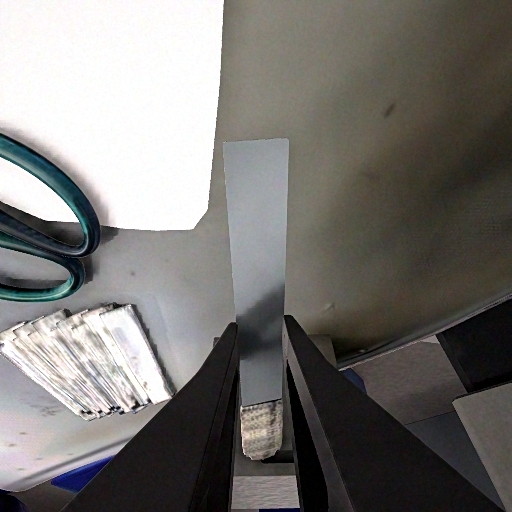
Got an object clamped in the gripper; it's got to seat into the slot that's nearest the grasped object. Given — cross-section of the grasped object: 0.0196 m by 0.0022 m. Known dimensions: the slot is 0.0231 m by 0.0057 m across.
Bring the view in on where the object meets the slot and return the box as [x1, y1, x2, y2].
[190, 352, 350, 512]
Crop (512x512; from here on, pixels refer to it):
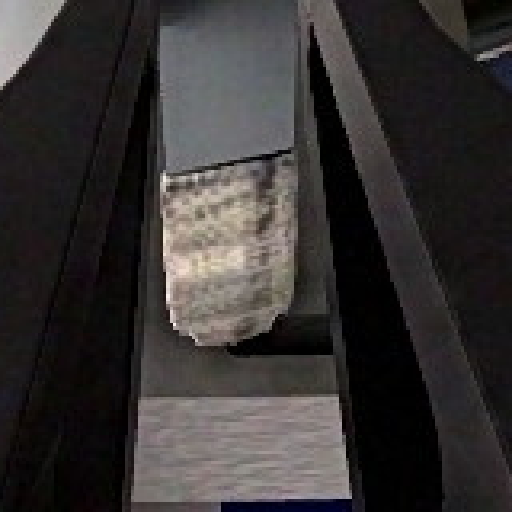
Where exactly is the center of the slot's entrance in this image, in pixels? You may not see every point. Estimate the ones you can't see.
x=298, y=335
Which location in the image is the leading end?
x=233, y=335
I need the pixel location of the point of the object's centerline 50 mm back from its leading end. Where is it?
x=228, y=129
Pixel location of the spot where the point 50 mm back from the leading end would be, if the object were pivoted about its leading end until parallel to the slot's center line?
x=223, y=181
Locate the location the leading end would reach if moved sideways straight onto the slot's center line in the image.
x=298, y=333
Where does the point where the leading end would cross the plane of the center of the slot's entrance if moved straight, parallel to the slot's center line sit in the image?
x=233, y=336
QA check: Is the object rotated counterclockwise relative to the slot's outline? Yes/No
Yes
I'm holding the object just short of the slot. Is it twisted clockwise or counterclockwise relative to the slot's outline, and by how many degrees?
Counterclockwise, 12 degrees.
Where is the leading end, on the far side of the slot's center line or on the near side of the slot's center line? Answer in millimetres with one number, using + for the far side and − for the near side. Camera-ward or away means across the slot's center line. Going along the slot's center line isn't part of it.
-0.4
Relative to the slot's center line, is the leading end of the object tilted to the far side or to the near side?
near side
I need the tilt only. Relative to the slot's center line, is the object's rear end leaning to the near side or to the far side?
far side
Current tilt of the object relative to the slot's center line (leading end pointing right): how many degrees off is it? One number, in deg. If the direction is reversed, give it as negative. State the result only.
-1
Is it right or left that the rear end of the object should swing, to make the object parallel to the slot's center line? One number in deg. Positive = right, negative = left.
-1
